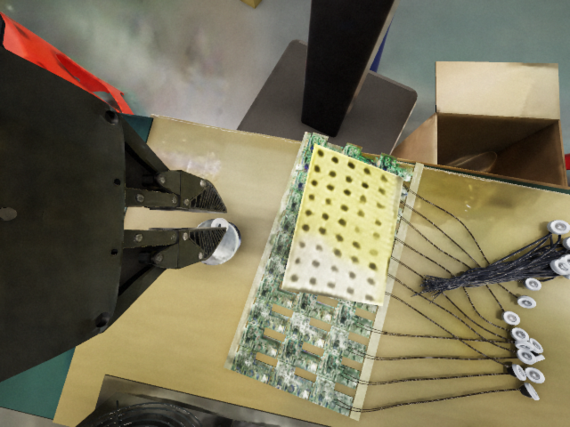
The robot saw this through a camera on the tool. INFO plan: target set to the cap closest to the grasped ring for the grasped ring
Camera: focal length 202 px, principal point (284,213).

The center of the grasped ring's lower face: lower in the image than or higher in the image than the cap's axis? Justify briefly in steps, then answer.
Leading end at (220,226), cap at (213,241)
Gap along the axis ≈ 5.9 mm
Pushed straight on, it lands at (222,226)
Its miss has a component of 15.8 px toward the top of the picture
Scale that way ≈ 1.01 px/mm
Offset = 15.8 / 1.01 = 15.6 mm
Answer: higher

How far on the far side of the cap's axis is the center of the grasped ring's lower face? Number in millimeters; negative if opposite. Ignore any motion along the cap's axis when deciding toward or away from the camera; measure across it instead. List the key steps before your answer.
Leading end at (220,226), cap at (213,241)
Gap along the axis ≈ 5.9 mm
Pushed straight on, it lands at (222,226)
Its miss has a component of 6.9 px nearer to the camera
Scale that way ≈ 0.98 px/mm
Offset = 6.9 / 0.98 = 7.0 mm
Answer: -7.0

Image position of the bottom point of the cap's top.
(209,265)

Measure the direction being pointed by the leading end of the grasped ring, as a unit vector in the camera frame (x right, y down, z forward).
[0.19, 0.17, 0.97]

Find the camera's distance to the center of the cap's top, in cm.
21.6 cm

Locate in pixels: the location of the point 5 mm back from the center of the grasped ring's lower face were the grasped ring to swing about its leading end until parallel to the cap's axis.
(219,226)
